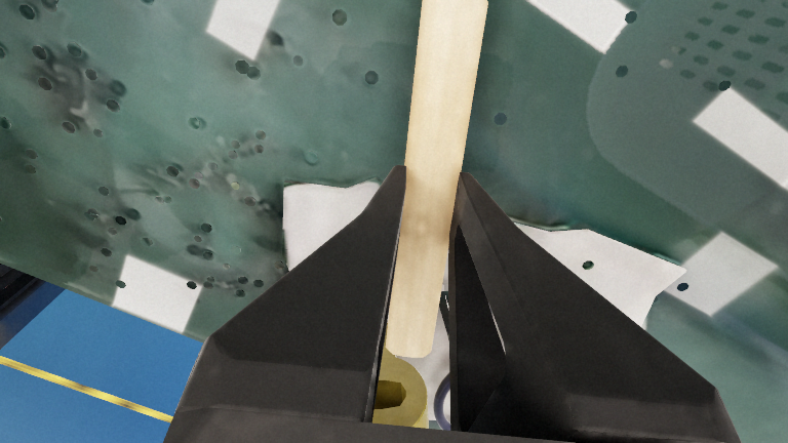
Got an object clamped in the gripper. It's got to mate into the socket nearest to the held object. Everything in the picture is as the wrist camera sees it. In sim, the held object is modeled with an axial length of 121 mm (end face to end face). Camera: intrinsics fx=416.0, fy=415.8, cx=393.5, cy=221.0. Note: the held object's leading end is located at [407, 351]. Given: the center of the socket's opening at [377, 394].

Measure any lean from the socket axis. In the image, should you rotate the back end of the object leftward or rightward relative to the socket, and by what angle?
Leftward, 10°

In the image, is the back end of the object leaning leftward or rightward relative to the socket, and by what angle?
Rightward, 10°

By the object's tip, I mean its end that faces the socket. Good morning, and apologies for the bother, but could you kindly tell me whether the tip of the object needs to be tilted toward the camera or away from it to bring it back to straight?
Away

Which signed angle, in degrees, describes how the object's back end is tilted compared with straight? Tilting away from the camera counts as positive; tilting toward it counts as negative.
+9°

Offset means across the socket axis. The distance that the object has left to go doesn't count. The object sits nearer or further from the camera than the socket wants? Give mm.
Nearer, 3 mm.

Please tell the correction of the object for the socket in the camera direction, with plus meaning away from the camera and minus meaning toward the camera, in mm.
+3 mm

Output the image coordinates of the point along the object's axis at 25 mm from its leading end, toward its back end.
[416, 285]

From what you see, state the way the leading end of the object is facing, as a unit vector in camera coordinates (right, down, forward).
[-0.10, 0.92, 0.38]

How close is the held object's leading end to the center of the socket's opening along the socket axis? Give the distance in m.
0.024 m

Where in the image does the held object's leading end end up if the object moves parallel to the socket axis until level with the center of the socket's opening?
[411, 398]
